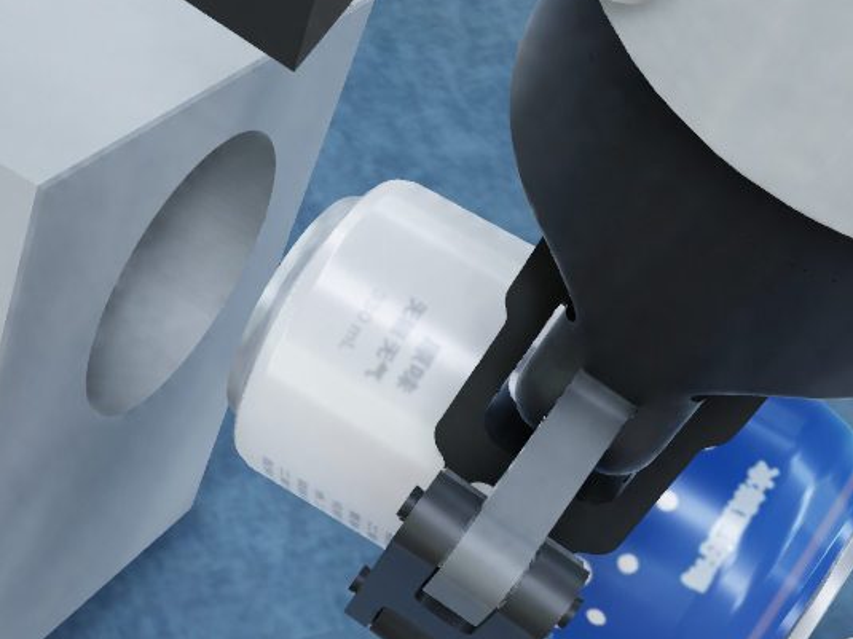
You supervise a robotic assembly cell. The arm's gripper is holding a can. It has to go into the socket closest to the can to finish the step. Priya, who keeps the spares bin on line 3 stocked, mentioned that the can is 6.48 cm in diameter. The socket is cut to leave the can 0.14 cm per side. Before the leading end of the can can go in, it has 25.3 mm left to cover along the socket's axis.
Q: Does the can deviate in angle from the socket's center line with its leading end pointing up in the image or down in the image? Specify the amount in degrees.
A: Down, 1°
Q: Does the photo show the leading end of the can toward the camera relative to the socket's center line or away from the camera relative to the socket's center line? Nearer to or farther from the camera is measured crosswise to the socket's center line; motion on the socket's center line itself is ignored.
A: Toward
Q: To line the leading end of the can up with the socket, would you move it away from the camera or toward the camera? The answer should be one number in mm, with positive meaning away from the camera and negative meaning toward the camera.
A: 5.9
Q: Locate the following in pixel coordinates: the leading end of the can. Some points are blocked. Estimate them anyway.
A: (294, 305)
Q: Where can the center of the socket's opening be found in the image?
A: (183, 277)
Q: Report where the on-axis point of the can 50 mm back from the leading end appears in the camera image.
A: (509, 429)
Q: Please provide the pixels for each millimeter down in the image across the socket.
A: 4.8
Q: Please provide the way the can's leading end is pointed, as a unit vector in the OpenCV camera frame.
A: [-0.81, -0.52, 0.28]
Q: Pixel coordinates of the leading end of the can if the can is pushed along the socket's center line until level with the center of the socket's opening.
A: (192, 244)
